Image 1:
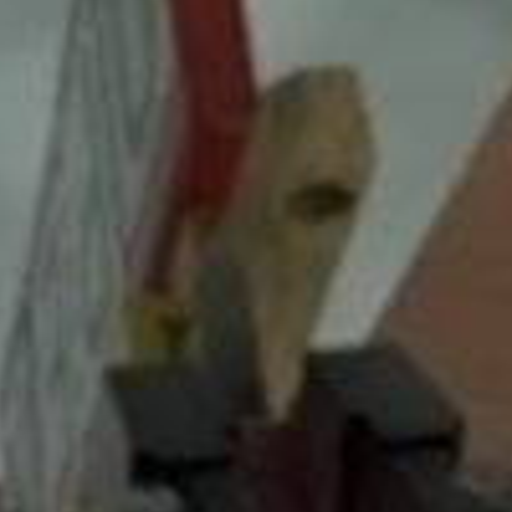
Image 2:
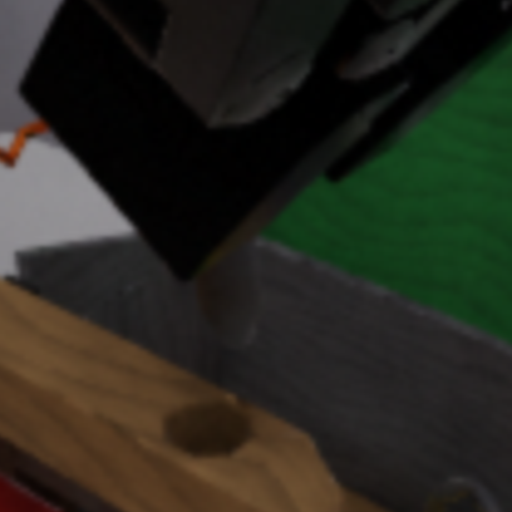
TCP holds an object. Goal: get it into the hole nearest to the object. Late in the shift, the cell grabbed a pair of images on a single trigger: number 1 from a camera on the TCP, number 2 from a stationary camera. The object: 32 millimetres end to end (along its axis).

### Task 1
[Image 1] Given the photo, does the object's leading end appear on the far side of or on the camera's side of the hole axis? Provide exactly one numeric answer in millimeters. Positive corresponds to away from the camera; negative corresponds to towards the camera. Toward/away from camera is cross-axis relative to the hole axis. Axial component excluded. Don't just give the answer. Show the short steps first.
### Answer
Image 1: leading end at [214, 244], hole at [316, 203]
Image 2: leading end at [237, 344], hole at [207, 427]
Let g be the gap along the axis, d the offset away from image 1's camera, and s the offset to the right in image 1
s ≈ -9.2 mm
In image 1 it looks 1.8 mm out along the axis: 0.85 g + 0.53 d + 0.01 s = 1.8
In image 2 it looks 2.4 mm across the axis (right is positive): -0.91 d - 0.42 s = 2.4
Solving: g = 1.2 mm, d = 1.6 mm
Final answer: 1.6

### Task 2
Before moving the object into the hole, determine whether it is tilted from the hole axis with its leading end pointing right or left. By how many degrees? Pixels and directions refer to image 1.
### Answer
0°

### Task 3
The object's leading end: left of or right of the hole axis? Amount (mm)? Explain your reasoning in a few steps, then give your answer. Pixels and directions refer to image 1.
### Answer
Leading end at [214, 244], hole at [316, 203]
Gap along the axis ≈ 1.3 mm
Pushed straight in, it lands at [212, 231]
Its miss has a component of 106.5 px left
Scale that way ≈ 11.54 px/mm
Offset = 106.5 / 11.54 = 9.2 mm
Final answer: Left, 9.2 mm

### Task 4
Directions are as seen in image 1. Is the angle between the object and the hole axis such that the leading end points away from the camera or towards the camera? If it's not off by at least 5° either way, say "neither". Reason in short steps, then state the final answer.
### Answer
If it were straight, the object would be seen about 58° from end-on
It's seen about 67° from end-on
Its back end leans 67 - 58 = 9° away from the camera, so its leading end points towards the camera
Final answer: Towards

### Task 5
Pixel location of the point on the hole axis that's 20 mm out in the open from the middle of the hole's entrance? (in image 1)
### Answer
[349, 400]

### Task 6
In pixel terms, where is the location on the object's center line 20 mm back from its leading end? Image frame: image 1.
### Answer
[244, 455]

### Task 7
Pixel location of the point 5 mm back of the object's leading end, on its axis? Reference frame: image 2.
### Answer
[229, 290]

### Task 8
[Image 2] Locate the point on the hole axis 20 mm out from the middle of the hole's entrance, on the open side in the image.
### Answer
[206, 188]

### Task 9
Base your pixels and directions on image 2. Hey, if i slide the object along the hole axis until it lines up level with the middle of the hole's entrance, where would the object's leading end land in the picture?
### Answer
[237, 357]

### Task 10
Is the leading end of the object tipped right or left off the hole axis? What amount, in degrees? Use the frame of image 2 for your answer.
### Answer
Right, 8°

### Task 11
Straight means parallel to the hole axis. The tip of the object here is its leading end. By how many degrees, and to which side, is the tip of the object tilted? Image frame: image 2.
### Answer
8° to the right

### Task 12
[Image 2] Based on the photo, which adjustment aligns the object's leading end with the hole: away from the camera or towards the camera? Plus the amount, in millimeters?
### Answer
Towards, 9.1 mm

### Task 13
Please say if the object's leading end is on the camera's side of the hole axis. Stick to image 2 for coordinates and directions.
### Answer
No
